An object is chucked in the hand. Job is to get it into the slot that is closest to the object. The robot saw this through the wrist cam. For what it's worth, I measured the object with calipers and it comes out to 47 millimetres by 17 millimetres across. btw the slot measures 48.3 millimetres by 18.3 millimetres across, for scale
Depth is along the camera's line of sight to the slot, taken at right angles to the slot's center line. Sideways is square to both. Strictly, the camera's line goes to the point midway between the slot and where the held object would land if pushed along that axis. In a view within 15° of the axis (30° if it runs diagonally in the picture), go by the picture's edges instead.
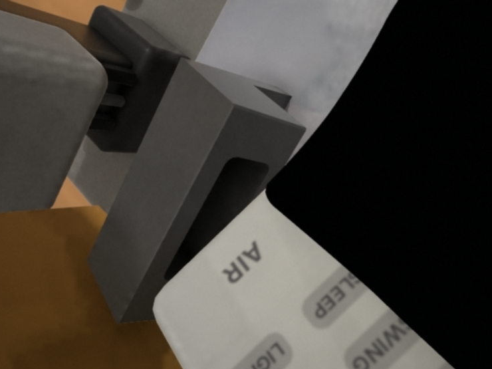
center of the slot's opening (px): x=215, y=223
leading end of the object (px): x=234, y=241
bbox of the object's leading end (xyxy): [146, 160, 312, 313]
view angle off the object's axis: 55°
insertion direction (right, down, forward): [-0.53, -0.57, 0.62]
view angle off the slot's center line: 52°
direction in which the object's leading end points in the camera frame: [-0.54, -0.57, 0.62]
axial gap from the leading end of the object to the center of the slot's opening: 29.1 mm
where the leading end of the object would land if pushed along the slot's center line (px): x=179, y=173
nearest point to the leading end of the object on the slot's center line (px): x=266, y=287
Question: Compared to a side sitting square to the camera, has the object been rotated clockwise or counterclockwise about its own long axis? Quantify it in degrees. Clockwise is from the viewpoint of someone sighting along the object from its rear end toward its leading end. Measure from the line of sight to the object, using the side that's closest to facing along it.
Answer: 8° counterclockwise
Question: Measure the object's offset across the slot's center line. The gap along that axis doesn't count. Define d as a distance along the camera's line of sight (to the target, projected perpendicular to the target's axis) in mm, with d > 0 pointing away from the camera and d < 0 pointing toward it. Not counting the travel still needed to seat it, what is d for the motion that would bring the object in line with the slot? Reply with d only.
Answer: 27.5
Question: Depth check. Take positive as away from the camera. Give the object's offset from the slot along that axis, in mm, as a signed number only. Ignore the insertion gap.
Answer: -27.5
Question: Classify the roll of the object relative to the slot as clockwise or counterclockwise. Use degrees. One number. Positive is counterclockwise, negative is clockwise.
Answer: -25
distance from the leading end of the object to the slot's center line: 27.5 mm
